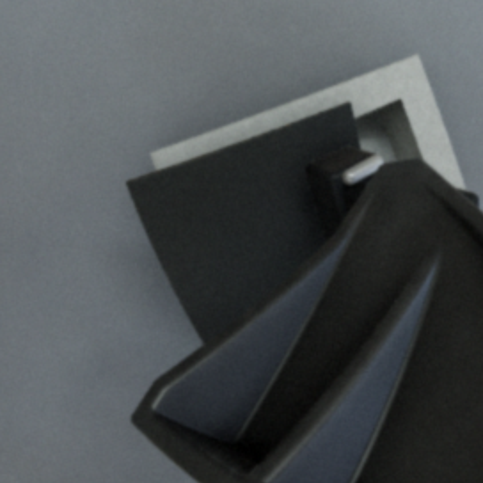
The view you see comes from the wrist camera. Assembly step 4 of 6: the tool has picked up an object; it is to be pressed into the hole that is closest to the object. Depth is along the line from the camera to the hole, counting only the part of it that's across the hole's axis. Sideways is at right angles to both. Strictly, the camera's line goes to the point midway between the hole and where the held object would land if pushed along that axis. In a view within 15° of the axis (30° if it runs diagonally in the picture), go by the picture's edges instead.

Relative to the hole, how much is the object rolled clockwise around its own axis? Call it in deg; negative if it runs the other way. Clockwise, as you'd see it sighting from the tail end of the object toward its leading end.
2.1
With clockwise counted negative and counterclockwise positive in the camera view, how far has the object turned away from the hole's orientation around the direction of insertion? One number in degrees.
-2.1°
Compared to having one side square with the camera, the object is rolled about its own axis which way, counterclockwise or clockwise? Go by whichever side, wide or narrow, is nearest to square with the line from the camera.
Clockwise
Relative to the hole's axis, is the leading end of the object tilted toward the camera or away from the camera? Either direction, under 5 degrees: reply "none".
Toward
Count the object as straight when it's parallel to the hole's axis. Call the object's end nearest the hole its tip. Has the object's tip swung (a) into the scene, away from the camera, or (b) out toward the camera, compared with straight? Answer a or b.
b
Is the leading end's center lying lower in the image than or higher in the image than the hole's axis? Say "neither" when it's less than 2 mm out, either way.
Lower
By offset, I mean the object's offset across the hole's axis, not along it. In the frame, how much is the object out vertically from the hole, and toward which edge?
16.7 mm, toward the bottom edge
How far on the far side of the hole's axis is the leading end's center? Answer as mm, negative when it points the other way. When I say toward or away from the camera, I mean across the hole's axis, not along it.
-24.7
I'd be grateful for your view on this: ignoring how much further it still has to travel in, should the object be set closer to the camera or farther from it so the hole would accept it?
farther
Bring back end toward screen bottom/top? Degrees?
Toward screen top, 3.1°
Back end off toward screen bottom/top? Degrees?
Toward screen bottom, 3.1°
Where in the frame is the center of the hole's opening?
(349, 213)
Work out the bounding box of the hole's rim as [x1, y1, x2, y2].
[219, 98, 450, 328]
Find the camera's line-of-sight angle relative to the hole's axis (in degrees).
25.7
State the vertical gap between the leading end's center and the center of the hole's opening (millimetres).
11.3
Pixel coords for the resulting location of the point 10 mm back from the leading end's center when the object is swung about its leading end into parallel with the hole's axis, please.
(282, 236)
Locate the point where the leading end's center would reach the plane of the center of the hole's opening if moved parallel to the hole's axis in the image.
(266, 222)
